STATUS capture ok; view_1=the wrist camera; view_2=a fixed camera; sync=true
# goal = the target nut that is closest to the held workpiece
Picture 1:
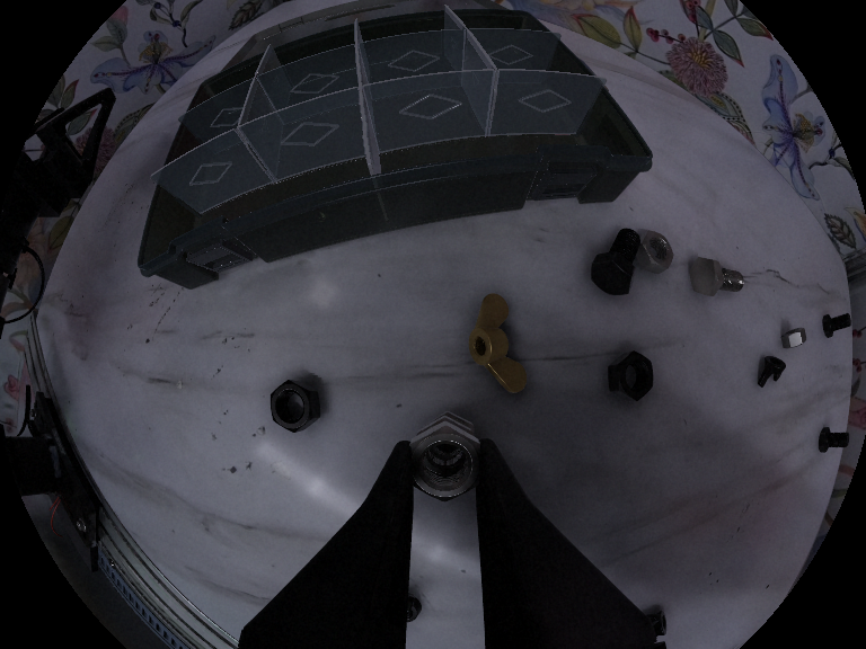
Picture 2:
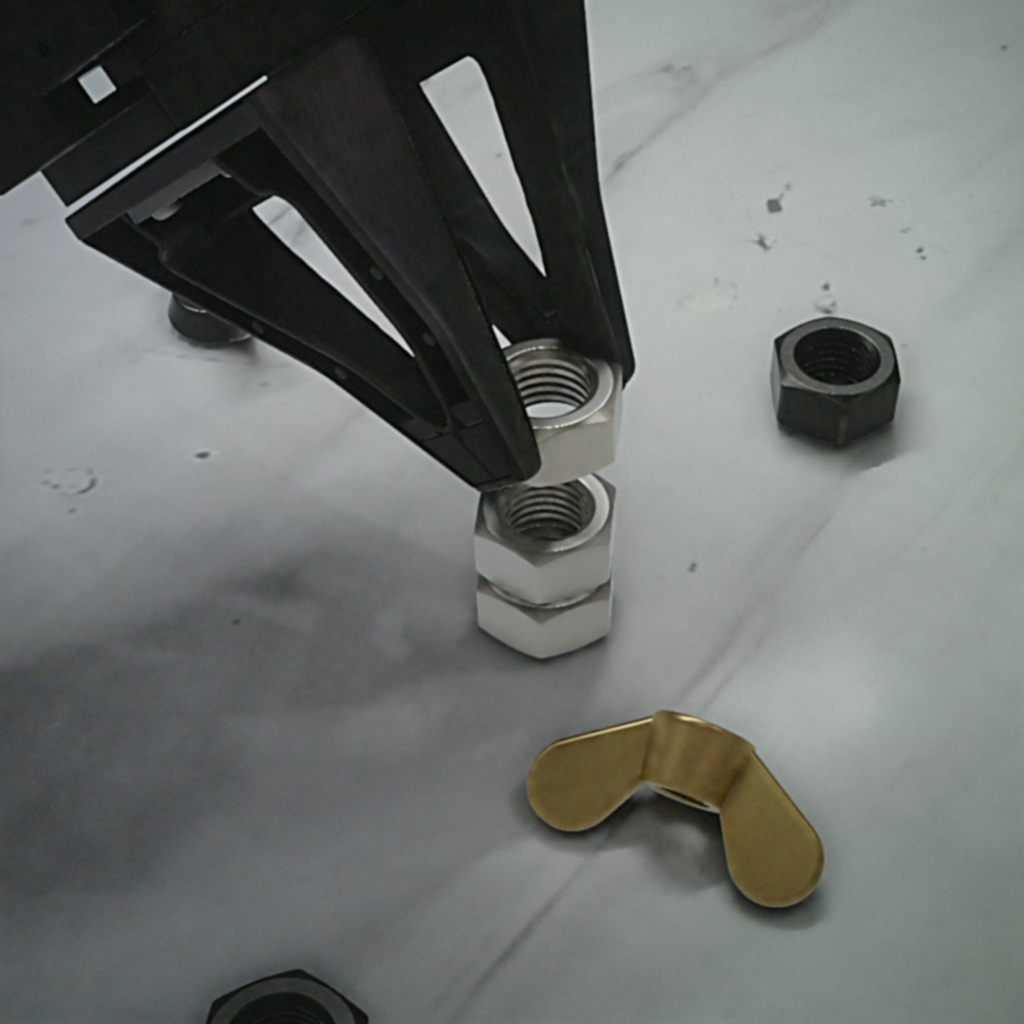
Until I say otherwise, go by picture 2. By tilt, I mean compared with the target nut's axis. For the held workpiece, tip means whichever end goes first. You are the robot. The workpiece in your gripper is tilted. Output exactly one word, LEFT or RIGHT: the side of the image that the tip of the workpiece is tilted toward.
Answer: RIGHT

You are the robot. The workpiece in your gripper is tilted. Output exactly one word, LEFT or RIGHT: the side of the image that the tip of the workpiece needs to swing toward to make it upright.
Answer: LEFT

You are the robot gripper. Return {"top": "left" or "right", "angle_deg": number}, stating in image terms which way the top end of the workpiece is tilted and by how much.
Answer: {"top": "left", "angle_deg": 3}
